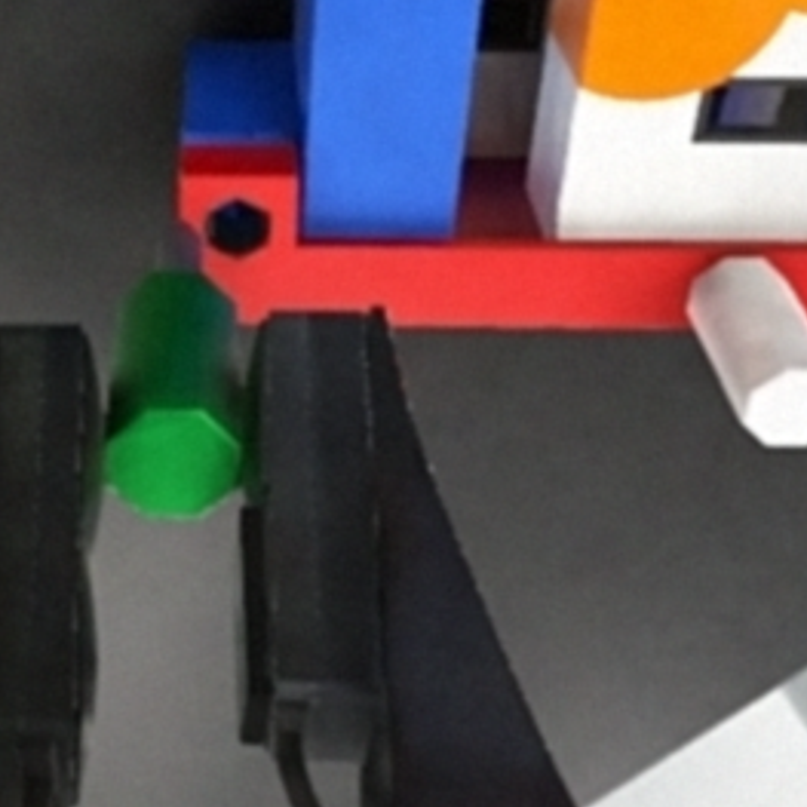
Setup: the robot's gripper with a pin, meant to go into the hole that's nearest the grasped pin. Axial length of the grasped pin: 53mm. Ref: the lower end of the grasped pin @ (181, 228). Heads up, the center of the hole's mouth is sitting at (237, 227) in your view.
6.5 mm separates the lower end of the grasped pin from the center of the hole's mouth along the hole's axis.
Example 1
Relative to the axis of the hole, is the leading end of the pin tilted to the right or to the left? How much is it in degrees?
0 degrees
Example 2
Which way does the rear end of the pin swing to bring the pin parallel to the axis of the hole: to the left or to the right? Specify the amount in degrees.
0 degrees
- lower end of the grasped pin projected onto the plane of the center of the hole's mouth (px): (182, 203)
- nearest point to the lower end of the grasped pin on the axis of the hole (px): (238, 252)
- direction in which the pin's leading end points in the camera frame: [0.07, -0.48, 0.88]
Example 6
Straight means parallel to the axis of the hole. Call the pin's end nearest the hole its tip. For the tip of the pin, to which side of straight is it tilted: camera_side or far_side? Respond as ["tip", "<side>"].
["tip", "far_side"]
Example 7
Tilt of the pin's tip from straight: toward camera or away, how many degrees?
Away, 4°
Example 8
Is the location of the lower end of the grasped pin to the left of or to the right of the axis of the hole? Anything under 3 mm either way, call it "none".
left
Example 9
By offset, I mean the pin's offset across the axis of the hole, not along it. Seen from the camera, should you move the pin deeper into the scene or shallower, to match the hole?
Deeper
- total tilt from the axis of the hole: 4 degrees
